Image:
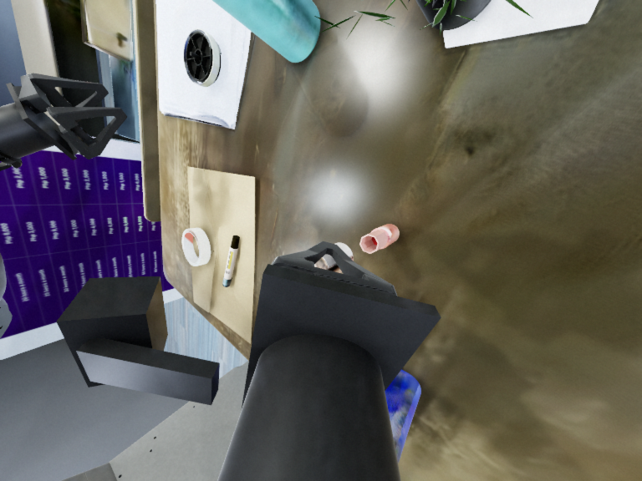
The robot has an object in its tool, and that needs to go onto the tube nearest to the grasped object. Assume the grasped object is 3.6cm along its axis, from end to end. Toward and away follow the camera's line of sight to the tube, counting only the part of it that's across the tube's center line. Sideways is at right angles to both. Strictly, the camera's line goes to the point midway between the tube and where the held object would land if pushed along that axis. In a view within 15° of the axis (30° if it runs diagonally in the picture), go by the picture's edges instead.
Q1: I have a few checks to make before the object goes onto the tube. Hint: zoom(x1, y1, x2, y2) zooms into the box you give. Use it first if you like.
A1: zoom(310, 210, 410, 310)
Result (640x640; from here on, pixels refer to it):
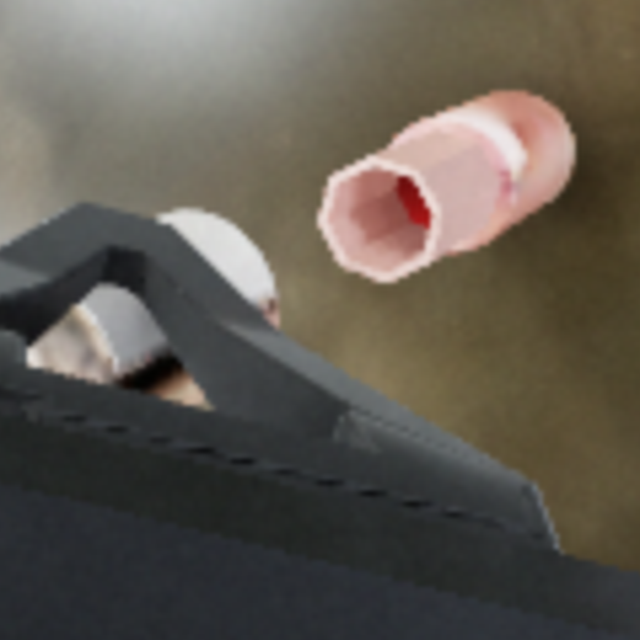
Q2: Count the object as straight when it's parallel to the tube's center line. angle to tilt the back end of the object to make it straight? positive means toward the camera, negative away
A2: +9°
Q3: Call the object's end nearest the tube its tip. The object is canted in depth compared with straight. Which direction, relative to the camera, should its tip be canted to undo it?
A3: Away from the camera
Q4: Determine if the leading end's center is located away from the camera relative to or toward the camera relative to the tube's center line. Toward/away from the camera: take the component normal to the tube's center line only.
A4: away
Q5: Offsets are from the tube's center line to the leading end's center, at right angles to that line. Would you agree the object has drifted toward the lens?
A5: No
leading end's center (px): [203, 296]
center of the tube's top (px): [378, 219]
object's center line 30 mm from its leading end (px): [68, 360]
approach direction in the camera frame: [0.54, -0.17, 0.82]
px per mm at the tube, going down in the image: 6.3
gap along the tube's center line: 0.0358 m
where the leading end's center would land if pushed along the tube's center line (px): [303, 246]
